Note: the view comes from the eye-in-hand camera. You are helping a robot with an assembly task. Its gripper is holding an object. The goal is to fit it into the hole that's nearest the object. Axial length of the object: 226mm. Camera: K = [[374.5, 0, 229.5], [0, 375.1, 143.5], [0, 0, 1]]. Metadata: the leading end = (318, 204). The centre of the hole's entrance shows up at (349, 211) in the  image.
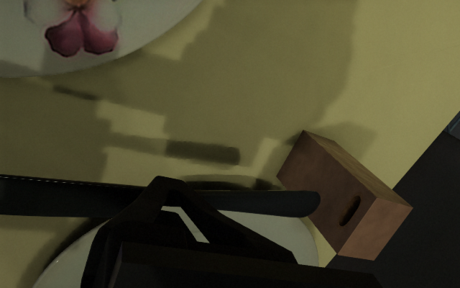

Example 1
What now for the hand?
Tilt the object's rear end 8° toward the top of the picture and 4° further from the camera, pivoting on its leading end. Shift the object 3.6 mm nearer to the camera. Then push it straight in.
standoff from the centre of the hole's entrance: 25.0 mm
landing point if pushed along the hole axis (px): (345, 211)
